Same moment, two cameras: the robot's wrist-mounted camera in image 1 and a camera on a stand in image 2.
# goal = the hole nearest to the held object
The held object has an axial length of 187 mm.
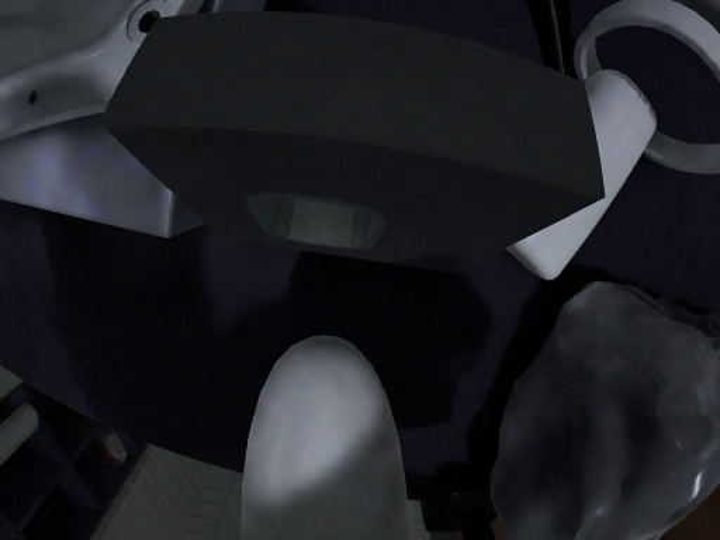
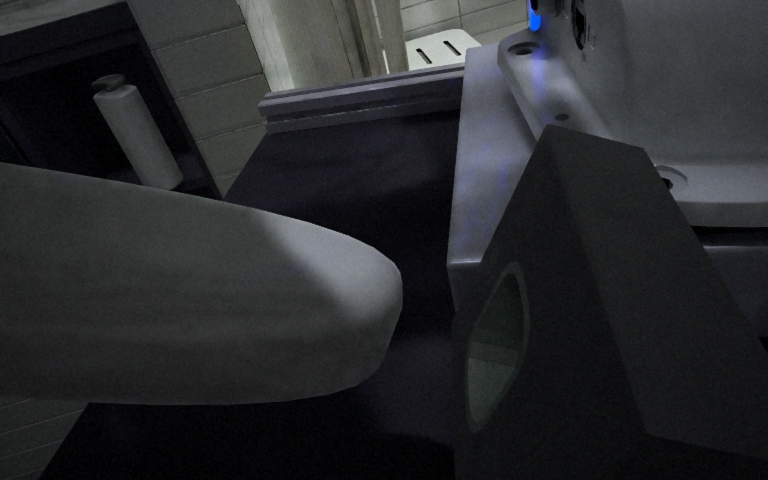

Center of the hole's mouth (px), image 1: (316, 226)
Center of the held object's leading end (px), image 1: (324, 336)
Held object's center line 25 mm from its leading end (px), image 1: (324, 439)
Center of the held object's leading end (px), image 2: (393, 322)
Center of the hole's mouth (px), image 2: (492, 347)
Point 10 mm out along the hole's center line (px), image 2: (455, 339)
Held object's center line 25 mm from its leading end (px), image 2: (286, 309)
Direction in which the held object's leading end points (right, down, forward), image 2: [0.98, 0.14, 0.17]
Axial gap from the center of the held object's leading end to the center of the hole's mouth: 28 mm
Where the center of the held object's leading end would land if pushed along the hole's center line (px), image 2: (507, 347)
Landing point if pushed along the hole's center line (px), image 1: (341, 220)
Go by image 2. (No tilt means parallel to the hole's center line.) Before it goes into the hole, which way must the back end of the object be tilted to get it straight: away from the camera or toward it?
The back end must be tilted 4° away from the camera.
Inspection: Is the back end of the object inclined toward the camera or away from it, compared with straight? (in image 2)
The back end is inclined 4° toward the camera.
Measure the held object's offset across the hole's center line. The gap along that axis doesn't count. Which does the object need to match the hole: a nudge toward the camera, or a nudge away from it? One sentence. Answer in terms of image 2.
It needs a nudge away from the camera.
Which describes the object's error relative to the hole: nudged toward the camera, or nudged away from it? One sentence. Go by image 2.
It's nudged toward the camera.
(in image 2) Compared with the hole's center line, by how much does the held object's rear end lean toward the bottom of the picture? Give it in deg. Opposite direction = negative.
+6
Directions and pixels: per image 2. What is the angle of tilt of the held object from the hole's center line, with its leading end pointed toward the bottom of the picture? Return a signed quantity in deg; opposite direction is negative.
-6
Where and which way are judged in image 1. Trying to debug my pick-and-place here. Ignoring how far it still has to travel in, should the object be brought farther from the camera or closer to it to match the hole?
Farther
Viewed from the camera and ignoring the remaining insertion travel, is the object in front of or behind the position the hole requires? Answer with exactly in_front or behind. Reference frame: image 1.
in_front
